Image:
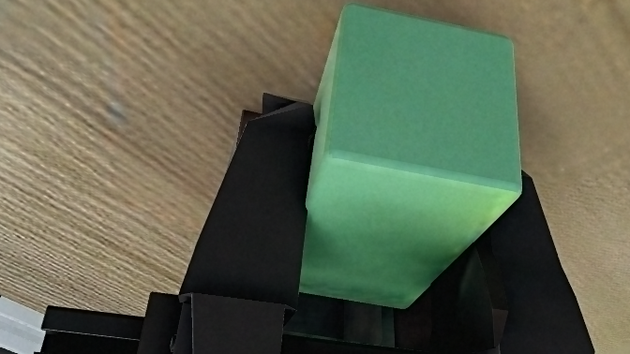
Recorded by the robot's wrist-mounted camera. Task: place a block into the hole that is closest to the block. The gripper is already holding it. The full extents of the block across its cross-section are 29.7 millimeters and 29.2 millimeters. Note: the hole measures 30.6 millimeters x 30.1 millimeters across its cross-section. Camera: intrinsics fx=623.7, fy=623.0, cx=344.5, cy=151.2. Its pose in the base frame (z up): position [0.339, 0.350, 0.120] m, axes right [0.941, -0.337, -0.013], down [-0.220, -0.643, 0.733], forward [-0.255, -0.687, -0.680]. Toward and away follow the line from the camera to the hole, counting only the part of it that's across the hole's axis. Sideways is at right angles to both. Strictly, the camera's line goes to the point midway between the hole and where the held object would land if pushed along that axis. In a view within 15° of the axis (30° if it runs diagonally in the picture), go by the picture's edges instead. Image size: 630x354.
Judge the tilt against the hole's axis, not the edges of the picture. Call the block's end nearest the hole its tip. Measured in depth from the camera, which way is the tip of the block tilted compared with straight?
Away from the camera

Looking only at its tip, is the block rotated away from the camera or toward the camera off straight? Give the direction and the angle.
Away from the camera, 13°

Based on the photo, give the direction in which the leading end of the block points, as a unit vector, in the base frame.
[-0.52, -0.83, -0.21]

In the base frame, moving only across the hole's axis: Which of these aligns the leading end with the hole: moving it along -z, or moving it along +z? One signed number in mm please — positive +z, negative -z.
7.0

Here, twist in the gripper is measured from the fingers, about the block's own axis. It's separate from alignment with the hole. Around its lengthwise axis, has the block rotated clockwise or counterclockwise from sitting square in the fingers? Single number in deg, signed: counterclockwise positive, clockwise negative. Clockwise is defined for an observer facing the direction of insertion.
-1

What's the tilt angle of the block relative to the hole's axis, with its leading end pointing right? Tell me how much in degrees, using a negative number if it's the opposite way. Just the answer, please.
0

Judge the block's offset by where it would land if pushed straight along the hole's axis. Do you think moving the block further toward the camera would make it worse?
No

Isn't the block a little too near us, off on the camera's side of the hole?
No

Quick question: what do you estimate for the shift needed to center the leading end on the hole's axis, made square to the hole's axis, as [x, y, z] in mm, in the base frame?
[-4.7, 3.6, 7.0]

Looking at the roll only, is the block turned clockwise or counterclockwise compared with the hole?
Clockwise

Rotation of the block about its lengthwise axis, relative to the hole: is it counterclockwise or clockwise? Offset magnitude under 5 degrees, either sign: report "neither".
neither

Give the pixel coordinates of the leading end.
x=348, y=237

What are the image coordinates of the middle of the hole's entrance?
x=316, y=270

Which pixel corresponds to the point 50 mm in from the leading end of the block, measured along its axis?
x=415, y=118

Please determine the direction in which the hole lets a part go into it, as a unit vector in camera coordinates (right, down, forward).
[-0.30, 0.65, 0.70]

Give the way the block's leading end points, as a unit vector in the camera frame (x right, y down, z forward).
[-0.21, 0.49, 0.84]

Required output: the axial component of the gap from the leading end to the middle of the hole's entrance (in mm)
4.9 mm

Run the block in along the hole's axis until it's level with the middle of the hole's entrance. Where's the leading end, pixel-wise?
x=342, y=249

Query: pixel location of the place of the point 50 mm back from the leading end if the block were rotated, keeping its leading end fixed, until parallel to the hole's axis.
x=437, y=76
